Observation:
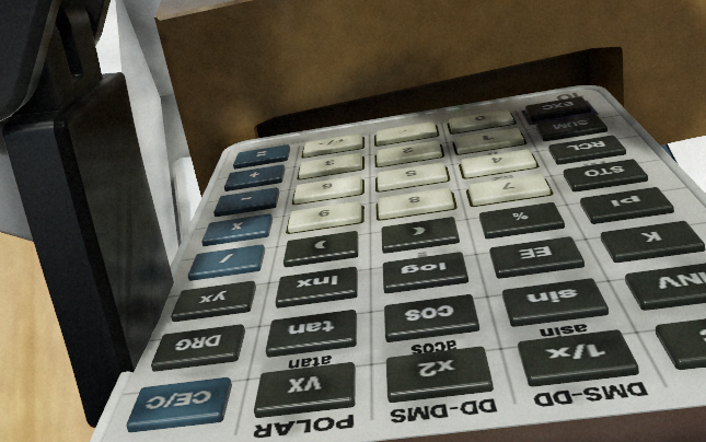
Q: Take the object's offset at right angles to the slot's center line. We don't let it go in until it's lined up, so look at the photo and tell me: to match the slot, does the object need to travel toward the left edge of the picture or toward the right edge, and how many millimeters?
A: Toward the right edge, 8.2 mm
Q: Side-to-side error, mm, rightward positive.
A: -8.2 mm
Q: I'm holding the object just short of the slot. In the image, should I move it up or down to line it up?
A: up
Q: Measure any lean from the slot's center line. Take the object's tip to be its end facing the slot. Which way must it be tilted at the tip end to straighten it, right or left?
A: left
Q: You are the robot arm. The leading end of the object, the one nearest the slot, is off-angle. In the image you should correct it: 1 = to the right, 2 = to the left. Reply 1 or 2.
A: 2
